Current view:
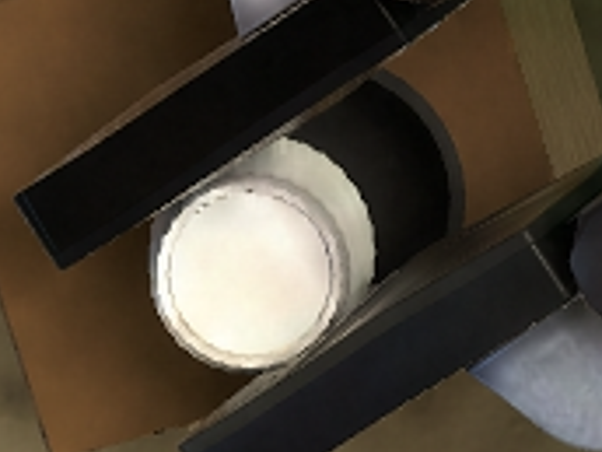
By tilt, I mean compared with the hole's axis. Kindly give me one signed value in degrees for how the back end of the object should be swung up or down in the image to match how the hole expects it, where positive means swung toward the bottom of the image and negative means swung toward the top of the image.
+7.0°
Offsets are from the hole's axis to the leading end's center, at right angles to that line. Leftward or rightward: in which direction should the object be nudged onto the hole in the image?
Rightward
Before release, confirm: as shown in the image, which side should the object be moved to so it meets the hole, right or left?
Right
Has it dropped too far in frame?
Yes
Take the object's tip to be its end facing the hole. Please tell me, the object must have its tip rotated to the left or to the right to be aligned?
To the right.
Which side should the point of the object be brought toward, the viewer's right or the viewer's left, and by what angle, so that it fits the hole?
The viewer's right, 9.3°
